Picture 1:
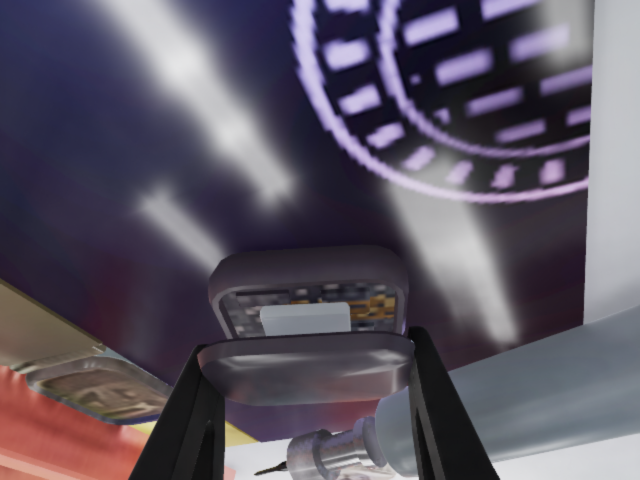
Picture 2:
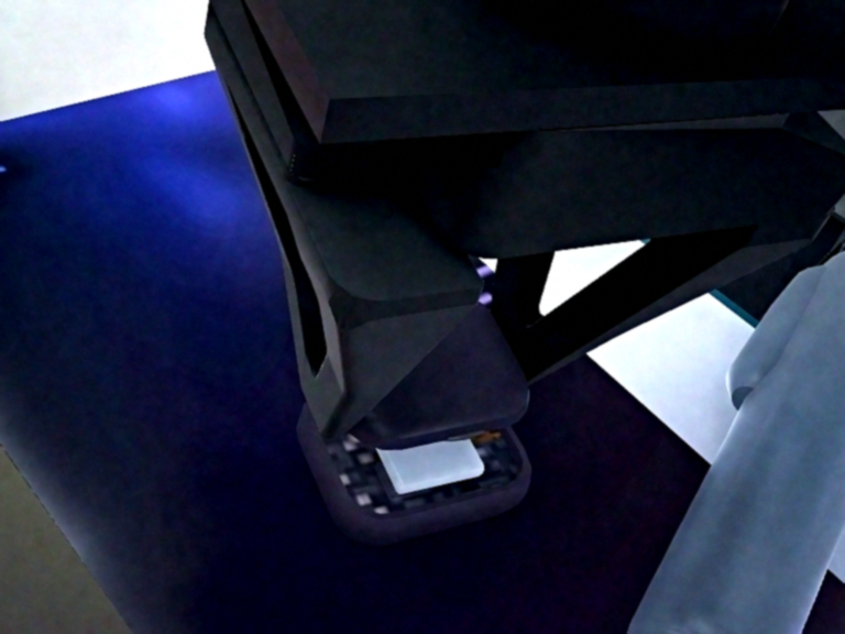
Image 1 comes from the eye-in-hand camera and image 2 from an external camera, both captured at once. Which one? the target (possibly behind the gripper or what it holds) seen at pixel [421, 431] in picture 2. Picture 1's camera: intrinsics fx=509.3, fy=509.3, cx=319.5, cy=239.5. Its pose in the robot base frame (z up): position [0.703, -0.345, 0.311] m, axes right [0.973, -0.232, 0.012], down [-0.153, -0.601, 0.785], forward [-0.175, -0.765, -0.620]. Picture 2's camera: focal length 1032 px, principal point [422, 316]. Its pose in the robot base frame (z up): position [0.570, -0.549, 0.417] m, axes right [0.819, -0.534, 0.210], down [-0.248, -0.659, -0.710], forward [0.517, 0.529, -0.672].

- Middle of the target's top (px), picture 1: [308, 341]
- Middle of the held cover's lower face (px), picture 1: [310, 364]
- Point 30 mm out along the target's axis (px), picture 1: [308, 477]
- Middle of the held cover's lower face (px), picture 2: [419, 369]
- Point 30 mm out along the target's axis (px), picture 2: [454, 331]
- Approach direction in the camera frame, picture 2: [-0.21, 0.71, 0.67]
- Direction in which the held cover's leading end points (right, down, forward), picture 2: [-0.26, 0.63, 0.73]
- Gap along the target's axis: 10 mm
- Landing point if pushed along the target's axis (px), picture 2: [410, 400]
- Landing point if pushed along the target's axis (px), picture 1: [310, 323]

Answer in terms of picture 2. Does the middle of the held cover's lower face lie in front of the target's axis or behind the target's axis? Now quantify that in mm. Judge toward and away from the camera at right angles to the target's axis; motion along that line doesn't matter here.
Behind, 8 mm

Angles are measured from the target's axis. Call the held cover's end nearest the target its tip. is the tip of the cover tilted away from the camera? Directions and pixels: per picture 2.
yes

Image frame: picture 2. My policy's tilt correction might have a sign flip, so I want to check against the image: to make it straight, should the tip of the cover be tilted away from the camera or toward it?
The tip should be tilted toward the camera.

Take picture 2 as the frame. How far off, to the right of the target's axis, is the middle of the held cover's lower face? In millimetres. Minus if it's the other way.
-4

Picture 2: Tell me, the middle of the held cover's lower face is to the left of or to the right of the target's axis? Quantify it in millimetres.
Left, 4 mm

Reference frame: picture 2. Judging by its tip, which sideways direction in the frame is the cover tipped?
Left

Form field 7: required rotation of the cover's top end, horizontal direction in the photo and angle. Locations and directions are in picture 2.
Left, 4°

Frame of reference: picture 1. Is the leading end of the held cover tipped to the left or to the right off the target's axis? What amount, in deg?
Left, 1°

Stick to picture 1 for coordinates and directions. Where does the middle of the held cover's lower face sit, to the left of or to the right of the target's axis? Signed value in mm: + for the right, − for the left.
0
